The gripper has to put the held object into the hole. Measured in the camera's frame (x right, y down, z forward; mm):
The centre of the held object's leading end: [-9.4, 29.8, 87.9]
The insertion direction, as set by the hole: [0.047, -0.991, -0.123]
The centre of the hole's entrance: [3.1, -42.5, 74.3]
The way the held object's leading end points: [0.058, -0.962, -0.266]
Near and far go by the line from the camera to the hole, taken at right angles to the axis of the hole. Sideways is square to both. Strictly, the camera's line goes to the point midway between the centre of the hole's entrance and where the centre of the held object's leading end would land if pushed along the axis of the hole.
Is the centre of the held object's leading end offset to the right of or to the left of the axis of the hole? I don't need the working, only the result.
Left
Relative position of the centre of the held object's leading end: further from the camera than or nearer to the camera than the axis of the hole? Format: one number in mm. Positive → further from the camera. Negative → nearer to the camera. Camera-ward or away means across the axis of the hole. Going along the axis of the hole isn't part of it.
4.9
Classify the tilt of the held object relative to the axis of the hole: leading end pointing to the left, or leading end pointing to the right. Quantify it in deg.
0°
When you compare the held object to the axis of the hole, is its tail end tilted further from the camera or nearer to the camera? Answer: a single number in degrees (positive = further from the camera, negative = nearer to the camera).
8
